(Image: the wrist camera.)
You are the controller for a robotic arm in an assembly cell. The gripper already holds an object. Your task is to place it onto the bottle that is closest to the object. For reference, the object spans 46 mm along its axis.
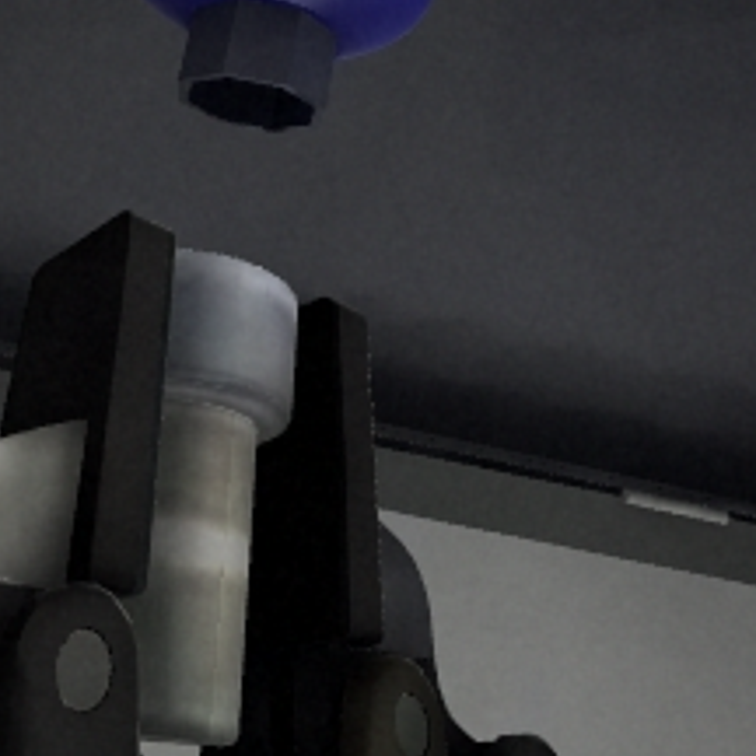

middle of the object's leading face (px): [189, 298]
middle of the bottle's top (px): [249, 104]
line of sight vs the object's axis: 67.0°
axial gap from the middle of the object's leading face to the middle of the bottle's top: 29 mm
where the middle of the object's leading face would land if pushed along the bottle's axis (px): [230, 95]
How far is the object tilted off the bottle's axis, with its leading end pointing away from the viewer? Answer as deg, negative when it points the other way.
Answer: 15.7
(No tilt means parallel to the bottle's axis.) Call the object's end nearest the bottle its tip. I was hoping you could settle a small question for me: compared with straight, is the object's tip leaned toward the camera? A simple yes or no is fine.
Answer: No
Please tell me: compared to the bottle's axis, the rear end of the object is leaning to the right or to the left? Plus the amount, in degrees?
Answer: right, 5.2°
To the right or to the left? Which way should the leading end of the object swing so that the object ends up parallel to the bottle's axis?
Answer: right
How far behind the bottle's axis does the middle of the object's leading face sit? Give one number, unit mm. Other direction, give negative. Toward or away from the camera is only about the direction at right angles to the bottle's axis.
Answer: -2
